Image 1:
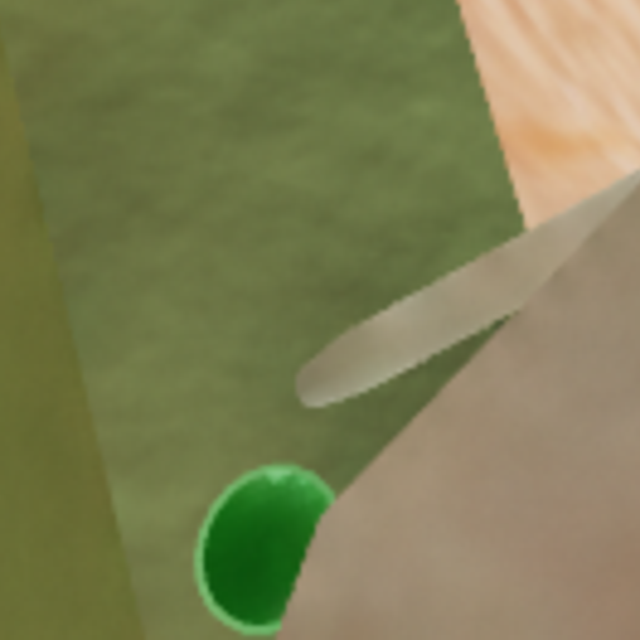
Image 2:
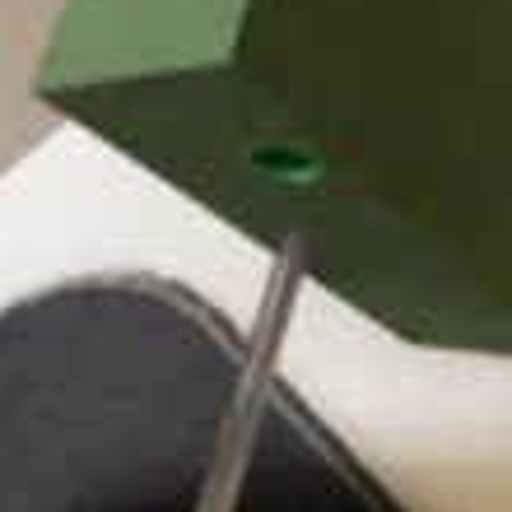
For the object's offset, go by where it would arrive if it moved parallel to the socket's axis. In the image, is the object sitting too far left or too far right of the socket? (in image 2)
Right
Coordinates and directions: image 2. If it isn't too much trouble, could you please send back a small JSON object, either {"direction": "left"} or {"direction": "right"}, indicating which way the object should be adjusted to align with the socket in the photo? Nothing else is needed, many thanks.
{"direction": "left"}
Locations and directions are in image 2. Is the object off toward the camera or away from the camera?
away from the camera
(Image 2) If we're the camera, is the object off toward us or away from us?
away from us
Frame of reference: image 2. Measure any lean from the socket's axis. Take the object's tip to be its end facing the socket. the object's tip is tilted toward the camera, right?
yes
